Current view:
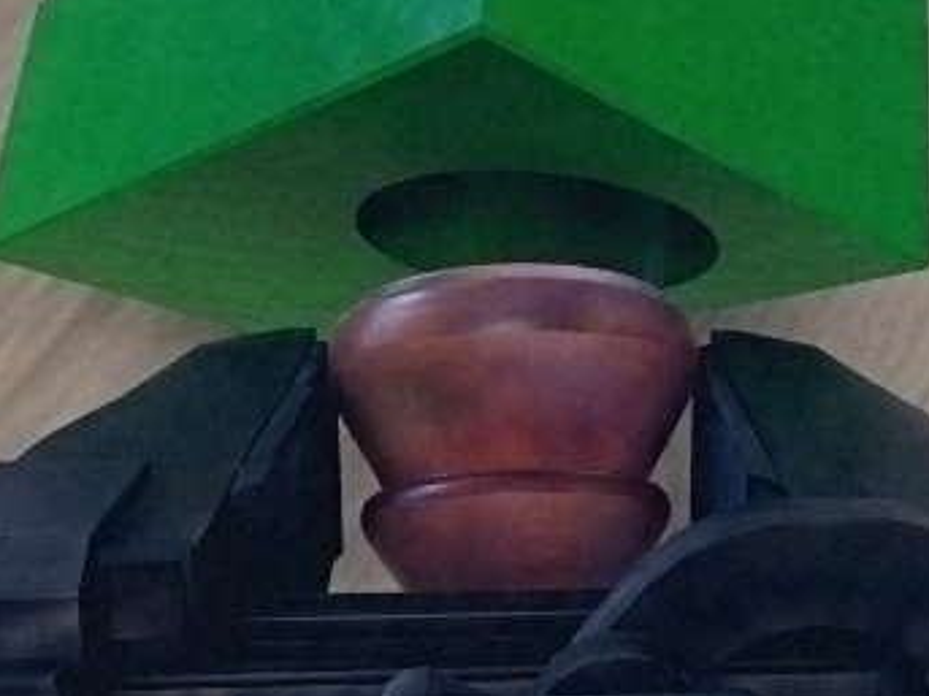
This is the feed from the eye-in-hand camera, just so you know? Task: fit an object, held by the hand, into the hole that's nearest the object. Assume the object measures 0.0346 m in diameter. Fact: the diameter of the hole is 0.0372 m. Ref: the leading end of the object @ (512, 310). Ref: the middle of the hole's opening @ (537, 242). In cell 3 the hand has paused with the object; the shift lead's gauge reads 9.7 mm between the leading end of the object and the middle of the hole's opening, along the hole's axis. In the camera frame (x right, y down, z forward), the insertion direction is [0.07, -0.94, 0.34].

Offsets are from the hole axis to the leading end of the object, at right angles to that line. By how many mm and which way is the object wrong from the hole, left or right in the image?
1.8 mm left
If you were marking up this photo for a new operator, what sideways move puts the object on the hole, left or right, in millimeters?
Right, 1.8 mm
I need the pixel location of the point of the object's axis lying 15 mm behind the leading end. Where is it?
(516, 469)
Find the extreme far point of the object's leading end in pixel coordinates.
(510, 349)
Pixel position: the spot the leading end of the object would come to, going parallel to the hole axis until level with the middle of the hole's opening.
(522, 215)
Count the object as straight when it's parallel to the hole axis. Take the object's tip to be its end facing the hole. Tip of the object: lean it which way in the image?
Right
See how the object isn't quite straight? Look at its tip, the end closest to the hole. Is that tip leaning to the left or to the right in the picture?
Left
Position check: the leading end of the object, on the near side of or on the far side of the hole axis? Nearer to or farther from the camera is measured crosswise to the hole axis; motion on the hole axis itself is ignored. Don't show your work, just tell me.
Near side
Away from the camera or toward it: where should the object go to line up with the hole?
Away from it
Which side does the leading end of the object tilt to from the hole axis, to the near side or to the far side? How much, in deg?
0 deg
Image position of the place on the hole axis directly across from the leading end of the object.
(528, 333)
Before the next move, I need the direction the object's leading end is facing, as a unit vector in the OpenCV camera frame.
[-0.04, -0.94, 0.33]
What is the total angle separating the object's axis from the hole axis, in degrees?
7
